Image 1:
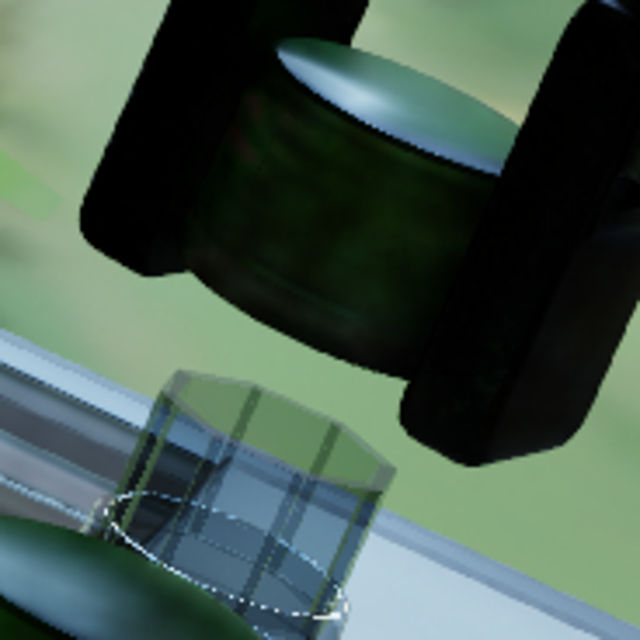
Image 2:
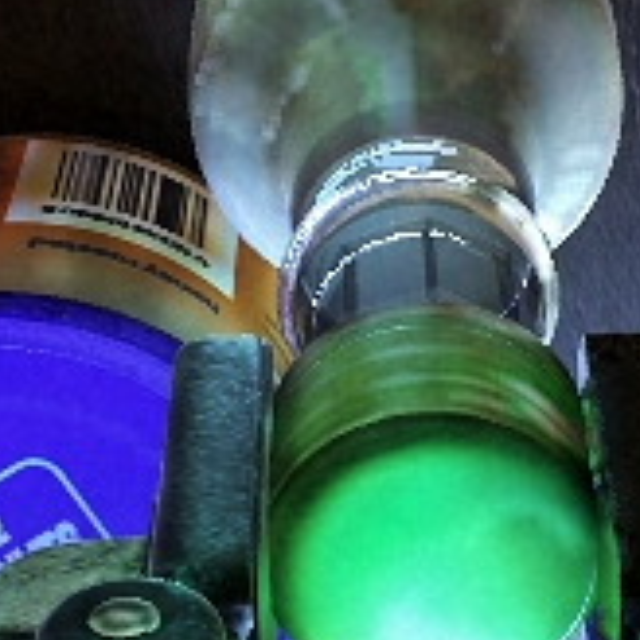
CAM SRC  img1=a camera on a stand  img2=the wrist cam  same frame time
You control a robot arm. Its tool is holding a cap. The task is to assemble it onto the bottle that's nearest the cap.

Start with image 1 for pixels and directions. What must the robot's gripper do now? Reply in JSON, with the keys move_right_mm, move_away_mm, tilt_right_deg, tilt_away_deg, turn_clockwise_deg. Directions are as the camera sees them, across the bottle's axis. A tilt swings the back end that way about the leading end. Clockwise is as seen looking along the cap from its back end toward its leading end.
{"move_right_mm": 0.5, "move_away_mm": 2.0, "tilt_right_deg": -1, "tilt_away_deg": 0, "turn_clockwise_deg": 0}
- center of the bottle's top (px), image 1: (279, 429)
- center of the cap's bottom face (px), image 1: (325, 308)
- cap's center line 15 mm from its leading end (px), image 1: (402, 139)
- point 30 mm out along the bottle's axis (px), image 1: (429, 90)
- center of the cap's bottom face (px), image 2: (426, 441)
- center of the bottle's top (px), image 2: (424, 395)
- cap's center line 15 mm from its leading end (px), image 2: (430, 543)
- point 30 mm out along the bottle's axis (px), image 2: (438, 596)
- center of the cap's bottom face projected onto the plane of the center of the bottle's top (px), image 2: (421, 375)
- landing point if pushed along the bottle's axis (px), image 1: (270, 433)
